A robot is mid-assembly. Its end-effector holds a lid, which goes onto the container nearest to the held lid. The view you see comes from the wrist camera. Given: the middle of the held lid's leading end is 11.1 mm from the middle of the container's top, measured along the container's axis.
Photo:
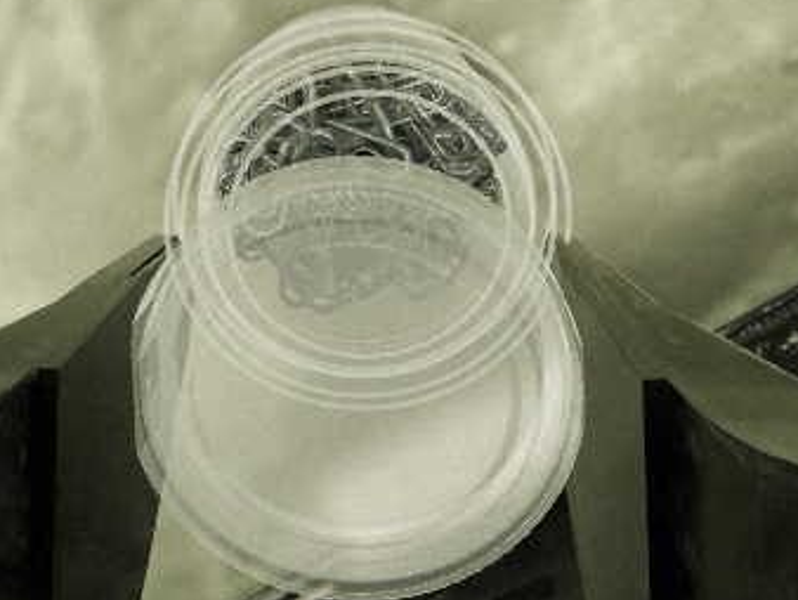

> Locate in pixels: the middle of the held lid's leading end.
x=358, y=362
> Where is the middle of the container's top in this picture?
x=370, y=232
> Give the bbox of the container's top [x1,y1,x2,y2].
[201, 66, 535, 380]
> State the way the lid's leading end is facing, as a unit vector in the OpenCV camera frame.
[0.04, -0.24, 0.97]
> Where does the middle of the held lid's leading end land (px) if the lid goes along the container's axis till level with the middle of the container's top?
x=354, y=326
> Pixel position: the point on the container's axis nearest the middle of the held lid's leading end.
x=375, y=261
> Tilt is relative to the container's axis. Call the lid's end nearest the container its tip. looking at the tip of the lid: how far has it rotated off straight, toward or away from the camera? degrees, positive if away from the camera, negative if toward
+5°
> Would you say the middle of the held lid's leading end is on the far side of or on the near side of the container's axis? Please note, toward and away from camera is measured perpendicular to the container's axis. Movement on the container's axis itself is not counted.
far side
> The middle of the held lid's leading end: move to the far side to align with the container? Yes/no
no
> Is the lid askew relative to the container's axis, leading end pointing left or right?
right
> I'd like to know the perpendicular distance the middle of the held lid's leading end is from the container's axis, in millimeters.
15
